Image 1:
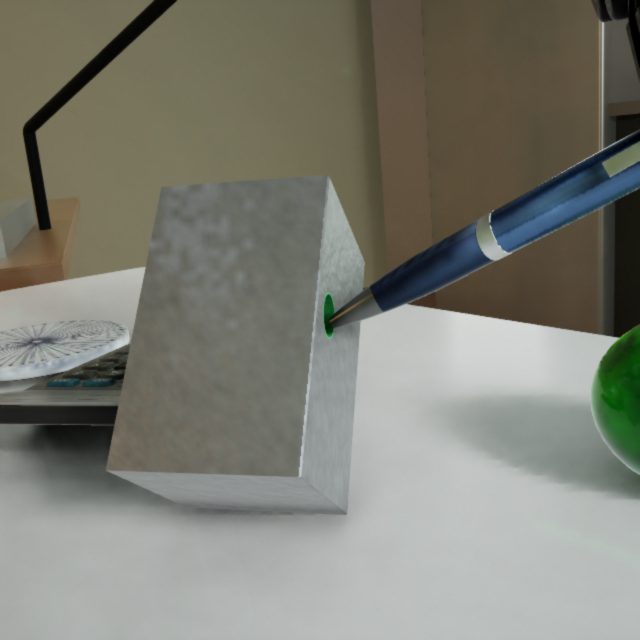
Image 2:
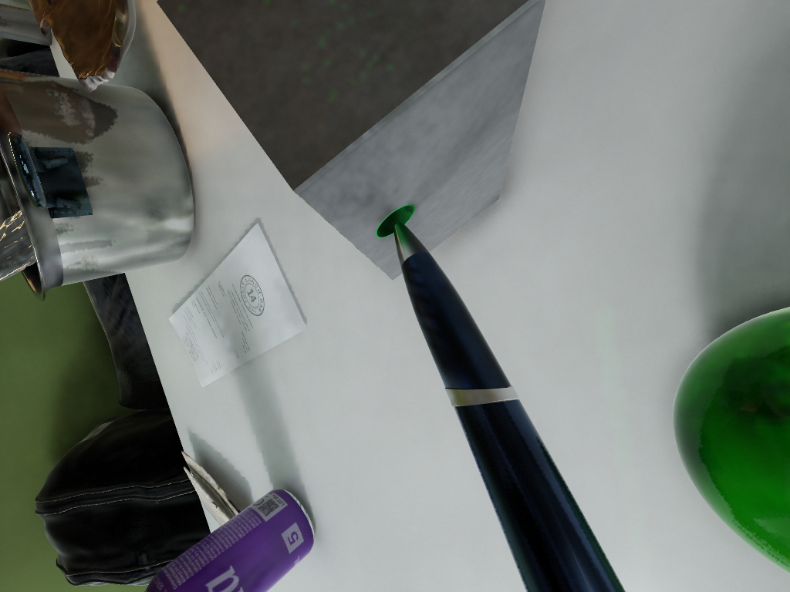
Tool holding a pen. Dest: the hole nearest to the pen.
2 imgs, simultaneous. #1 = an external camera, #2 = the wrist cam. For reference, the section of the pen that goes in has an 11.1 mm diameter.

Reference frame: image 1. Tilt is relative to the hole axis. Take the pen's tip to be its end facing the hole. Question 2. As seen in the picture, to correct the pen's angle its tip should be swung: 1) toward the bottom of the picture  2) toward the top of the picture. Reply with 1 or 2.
2

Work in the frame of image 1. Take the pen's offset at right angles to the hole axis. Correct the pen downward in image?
No

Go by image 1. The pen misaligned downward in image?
Yes

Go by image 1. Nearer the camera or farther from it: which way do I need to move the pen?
Farther from it.

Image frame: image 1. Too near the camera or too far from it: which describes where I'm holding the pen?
Too near the camera.
